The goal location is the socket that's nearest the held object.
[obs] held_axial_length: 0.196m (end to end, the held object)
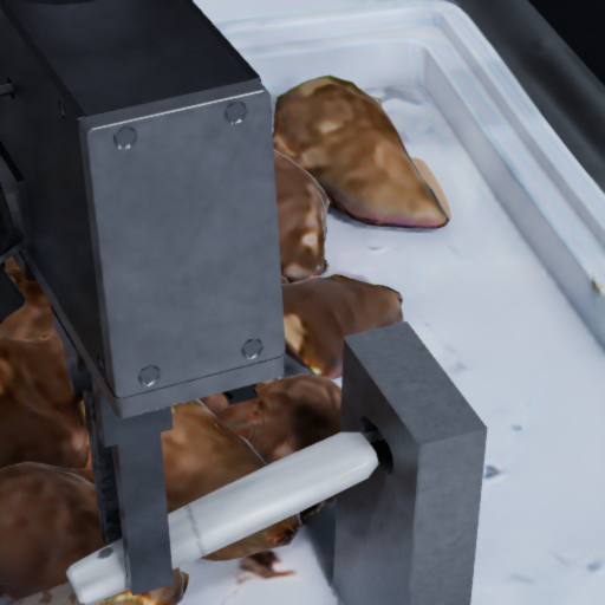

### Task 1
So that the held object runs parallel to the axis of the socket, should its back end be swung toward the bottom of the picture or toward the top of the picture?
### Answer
up

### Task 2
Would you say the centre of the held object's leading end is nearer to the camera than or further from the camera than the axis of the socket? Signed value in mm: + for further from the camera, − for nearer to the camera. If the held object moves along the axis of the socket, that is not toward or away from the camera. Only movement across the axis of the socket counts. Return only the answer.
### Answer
0

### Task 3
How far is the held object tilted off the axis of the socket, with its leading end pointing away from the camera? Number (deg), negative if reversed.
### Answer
-11

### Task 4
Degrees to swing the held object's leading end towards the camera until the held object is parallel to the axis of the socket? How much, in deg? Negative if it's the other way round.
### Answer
-11
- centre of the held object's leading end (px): (372, 446)
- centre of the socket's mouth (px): (376, 445)
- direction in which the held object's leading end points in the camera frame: [0.90, -0.41, 0.14]
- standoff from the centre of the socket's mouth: 2 mm
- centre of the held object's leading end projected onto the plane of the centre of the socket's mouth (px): (376, 445)
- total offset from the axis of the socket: 0 mm
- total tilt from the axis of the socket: 15°
